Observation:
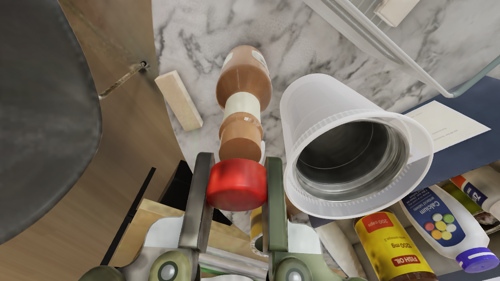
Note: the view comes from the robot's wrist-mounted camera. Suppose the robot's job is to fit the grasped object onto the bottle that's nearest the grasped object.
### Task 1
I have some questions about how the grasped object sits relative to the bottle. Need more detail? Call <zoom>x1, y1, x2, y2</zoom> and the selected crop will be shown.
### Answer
<zoom>190, 100, 320, 230</zoom>
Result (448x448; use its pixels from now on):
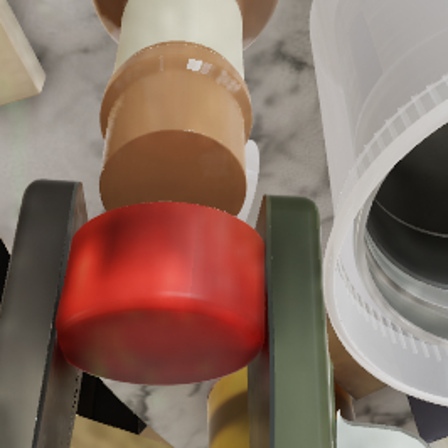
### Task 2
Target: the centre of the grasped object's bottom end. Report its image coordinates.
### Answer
(167, 255)
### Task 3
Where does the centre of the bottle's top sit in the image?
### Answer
(173, 191)
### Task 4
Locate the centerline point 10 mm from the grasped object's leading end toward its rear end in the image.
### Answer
(164, 332)
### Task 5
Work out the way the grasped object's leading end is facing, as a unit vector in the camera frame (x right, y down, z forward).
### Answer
[0.01, -0.79, 0.61]
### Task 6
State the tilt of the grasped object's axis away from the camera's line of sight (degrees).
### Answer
62
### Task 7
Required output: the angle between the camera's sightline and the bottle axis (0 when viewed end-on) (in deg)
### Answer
39
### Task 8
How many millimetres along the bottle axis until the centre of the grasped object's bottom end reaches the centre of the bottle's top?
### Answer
19.8 mm
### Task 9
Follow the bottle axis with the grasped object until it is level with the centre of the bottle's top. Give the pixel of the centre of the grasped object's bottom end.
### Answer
(170, 161)
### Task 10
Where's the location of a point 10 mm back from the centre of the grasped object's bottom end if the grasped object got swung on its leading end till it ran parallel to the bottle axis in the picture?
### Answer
(166, 318)
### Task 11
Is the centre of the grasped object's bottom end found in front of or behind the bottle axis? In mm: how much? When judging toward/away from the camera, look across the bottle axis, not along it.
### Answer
5.7 mm in front
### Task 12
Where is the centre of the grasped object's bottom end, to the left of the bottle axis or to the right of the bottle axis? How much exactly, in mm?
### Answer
0.6 mm left
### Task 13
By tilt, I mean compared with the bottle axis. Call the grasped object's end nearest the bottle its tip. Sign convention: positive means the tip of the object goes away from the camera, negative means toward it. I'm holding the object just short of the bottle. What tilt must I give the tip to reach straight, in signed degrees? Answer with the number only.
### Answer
18
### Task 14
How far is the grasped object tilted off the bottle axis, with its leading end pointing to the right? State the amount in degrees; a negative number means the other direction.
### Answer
1
